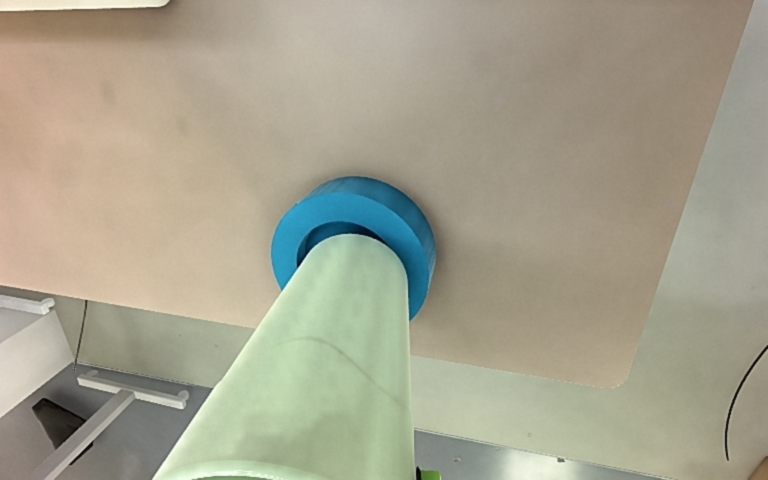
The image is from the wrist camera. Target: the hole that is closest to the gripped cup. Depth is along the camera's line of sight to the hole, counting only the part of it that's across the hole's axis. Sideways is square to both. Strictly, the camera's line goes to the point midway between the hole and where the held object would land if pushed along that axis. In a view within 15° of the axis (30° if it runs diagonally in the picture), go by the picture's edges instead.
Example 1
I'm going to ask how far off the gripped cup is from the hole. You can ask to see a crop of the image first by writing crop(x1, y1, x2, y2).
crop(70, 50, 500, 480)
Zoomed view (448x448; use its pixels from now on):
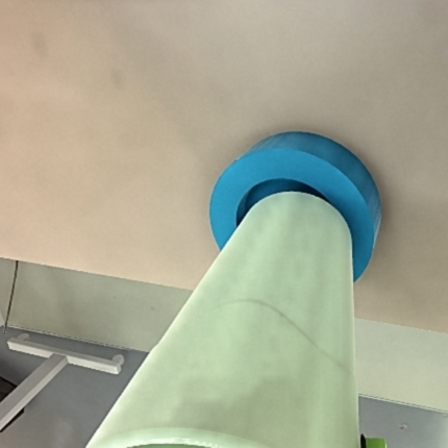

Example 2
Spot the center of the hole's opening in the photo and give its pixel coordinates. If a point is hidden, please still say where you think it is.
(288,230)

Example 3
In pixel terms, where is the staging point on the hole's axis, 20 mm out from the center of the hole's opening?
(277,247)

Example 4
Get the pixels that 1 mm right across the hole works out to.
1.6

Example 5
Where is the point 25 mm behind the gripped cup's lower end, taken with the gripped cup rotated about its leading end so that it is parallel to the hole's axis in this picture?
(283,262)

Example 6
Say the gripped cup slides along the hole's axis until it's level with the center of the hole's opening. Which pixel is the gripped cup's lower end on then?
(299,234)

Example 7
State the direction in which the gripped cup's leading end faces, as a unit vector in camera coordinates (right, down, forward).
[0.09, -0.46, 0.89]

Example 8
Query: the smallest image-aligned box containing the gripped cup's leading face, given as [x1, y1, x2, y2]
[242, 190, 350, 283]

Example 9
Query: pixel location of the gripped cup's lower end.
(296,239)

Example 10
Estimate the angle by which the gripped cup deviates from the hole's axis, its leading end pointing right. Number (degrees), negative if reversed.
-8.0

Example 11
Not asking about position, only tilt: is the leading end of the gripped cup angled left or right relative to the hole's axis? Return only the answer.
left

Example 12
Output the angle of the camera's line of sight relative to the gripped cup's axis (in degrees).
33.7 deg

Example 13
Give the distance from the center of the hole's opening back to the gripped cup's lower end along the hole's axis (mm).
6.3 mm
